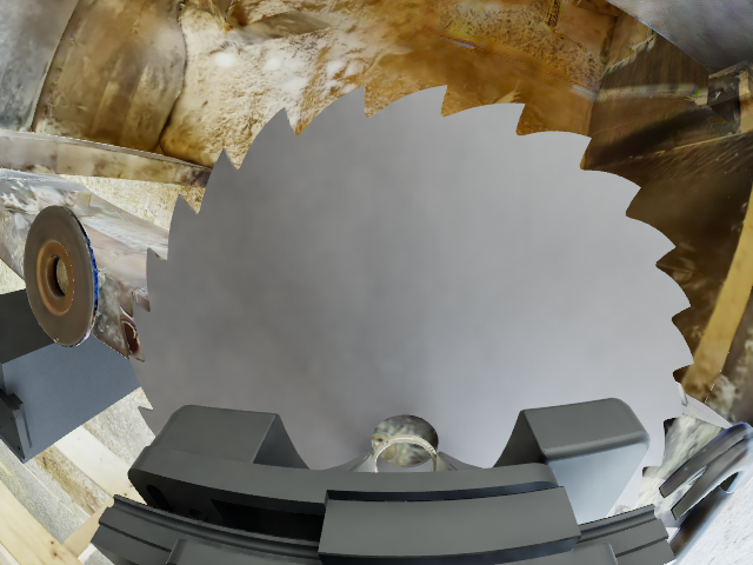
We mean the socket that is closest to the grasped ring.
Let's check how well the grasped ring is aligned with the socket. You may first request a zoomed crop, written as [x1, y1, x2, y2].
[320, 340, 480, 500]
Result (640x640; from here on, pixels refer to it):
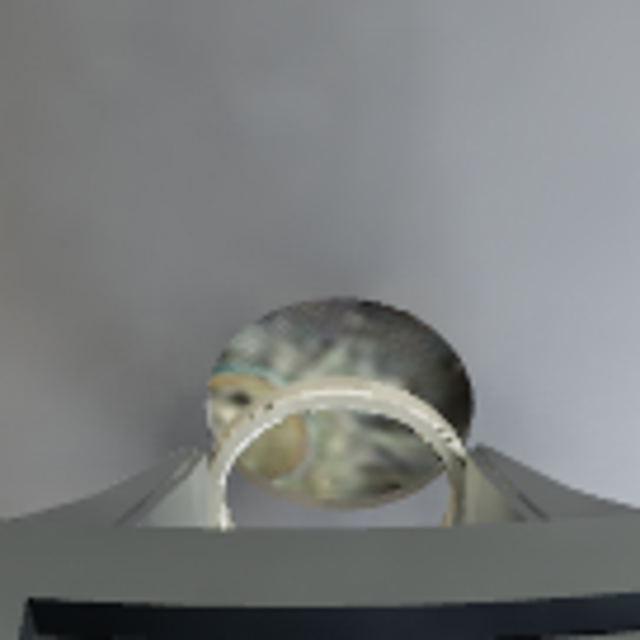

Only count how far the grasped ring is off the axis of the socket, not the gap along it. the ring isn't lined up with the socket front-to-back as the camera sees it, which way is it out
back, away from the camera

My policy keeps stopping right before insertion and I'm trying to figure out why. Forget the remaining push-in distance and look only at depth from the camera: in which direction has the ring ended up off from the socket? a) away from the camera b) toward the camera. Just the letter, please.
a

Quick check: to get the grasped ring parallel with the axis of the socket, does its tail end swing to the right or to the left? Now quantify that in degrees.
2 degrees left

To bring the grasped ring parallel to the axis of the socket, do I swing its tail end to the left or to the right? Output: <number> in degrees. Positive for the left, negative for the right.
2
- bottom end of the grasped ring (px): x=336, y=489
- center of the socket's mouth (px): x=339, y=410
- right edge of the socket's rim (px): x=474, y=414
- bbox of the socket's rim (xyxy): [206, 298, 473, 510]
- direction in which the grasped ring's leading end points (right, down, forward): [0.07, -0.07, 0.99]
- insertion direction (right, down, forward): [0.11, -0.17, 0.98]
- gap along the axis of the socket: 4.9 mm
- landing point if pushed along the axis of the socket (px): x=338, y=464
